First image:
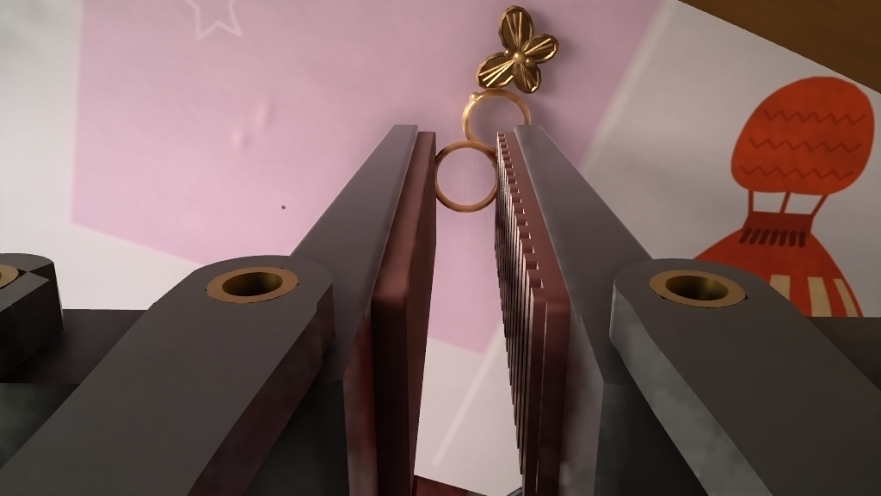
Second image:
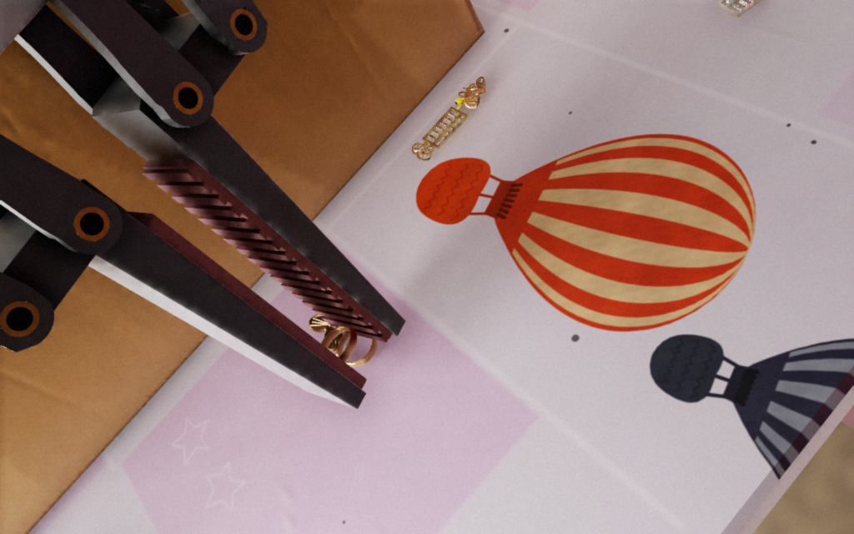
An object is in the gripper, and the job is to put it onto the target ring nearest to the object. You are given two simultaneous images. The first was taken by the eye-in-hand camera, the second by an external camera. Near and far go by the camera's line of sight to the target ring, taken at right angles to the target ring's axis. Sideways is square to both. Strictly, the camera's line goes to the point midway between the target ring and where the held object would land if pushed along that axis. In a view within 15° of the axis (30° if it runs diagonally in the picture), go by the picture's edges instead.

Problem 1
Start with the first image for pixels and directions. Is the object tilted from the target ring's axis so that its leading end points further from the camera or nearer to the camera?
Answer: further
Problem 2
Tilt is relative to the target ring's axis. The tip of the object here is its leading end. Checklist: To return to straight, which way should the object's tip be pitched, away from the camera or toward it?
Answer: The tip should be pitched 16° toward the camera.
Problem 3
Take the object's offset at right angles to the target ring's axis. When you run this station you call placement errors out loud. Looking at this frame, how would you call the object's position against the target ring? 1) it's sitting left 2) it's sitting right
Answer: 1
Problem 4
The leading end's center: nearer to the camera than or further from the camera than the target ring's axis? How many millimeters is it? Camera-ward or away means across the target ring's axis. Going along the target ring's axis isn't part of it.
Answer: further, 5 mm
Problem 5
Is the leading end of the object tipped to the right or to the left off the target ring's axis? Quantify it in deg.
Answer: left, 2°
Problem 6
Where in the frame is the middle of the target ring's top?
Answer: (494, 123)
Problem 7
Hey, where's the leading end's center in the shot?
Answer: (468, 174)
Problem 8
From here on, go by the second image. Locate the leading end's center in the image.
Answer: (340, 347)
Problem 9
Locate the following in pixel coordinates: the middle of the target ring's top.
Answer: (354, 345)
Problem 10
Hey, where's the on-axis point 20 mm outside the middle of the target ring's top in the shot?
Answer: (316, 314)
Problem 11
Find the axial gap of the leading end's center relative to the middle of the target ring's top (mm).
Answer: 11 mm
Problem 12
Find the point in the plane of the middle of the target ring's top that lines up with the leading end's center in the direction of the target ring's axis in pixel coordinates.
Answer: (360, 363)
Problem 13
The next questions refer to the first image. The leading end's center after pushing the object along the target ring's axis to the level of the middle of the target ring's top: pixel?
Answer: (471, 148)
